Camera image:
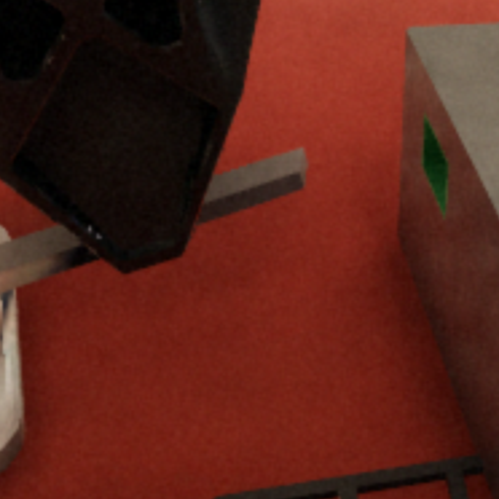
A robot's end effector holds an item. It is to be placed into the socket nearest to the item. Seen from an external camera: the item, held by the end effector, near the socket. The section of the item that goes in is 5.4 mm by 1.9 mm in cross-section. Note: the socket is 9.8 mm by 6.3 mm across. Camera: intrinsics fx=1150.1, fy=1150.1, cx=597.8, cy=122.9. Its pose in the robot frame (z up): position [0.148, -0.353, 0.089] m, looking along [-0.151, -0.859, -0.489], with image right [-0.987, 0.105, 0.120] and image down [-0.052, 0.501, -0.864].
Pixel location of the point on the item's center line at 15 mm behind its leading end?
(154, 215)
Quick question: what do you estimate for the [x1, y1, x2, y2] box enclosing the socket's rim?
[422, 115, 447, 215]
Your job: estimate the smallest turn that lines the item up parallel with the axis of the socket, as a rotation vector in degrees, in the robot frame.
[3, -11, -8]
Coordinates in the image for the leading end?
(311, 163)
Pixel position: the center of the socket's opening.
(434, 164)
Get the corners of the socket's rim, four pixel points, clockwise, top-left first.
(425, 115), (447, 164), (444, 215), (422, 165)
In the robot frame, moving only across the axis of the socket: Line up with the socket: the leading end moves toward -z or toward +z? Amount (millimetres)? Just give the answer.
3 mm -z
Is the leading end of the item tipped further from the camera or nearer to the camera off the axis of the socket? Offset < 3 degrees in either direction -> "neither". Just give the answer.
neither
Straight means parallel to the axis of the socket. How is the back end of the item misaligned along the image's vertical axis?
Tilted down
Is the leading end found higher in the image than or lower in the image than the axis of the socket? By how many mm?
1 mm higher
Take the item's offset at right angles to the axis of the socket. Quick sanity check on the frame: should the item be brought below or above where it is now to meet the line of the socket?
Below
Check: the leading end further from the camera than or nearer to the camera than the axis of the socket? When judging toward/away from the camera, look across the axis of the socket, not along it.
nearer
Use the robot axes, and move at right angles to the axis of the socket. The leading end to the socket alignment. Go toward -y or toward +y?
-y
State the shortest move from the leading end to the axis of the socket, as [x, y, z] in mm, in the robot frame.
[0.7, -2.5, -3.1]
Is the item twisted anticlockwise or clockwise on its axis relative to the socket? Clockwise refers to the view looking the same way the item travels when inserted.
anticlockwise
